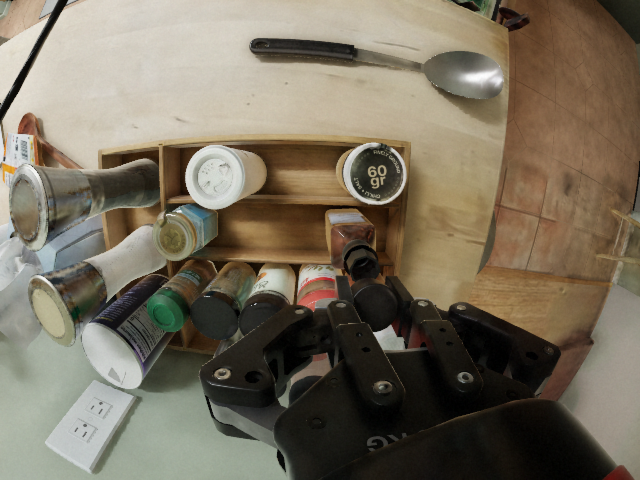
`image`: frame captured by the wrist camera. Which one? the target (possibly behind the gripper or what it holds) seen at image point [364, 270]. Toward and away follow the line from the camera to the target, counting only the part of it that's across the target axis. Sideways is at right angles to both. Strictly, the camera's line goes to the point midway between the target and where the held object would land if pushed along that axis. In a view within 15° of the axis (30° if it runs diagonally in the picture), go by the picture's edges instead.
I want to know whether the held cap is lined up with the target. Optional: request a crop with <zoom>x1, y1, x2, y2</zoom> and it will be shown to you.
<zoom>310, 230, 420, 340</zoom>
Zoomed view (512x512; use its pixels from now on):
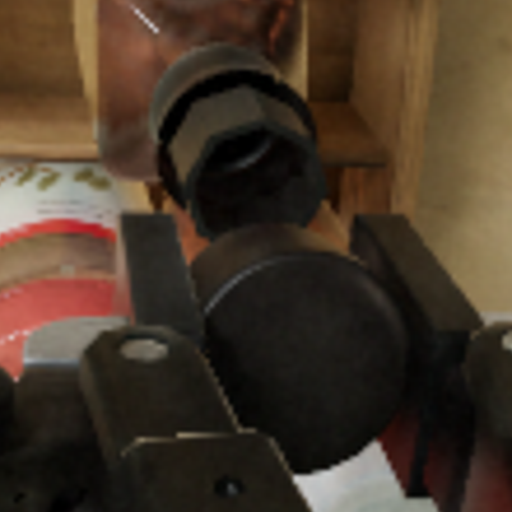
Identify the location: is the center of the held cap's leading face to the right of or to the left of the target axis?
Left
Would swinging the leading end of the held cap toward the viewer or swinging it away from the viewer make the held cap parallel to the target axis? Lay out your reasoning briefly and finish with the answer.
Leading end at (267, 322)
20 mm back along its center line: (301, 367)
If it were straight, that would be at (299, 403)
The difference has a component of 29.4 px toward the viewer
At about 7.35 px/mm, that's 29.4 / 7.35 = 4.0 mm
Its tail end leans asin(4.0 / 20) = 12° that way, so its leading end points away from the viewer
=> Toward
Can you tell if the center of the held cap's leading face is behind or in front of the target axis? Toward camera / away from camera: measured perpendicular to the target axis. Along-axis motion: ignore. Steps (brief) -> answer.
Leading end at (267, 322), target at (255, 189)
Gap along the axis ≈ 26.4 mm
Pushed straight on, it lands at (233, 239)
Its miss has a component of 36.4 px away from the viewer
Scale that way ≈ 6.24 px/mm
Offset = 36.4 / 6.24 = 5.8 mm
=> Behind
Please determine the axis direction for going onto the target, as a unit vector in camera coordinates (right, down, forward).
[-0.03, -0.26, 0.96]
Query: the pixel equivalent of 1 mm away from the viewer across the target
6.3
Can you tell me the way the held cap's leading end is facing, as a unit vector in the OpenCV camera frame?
[-0.03, -0.04, 1.00]
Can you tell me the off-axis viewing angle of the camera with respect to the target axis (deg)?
24
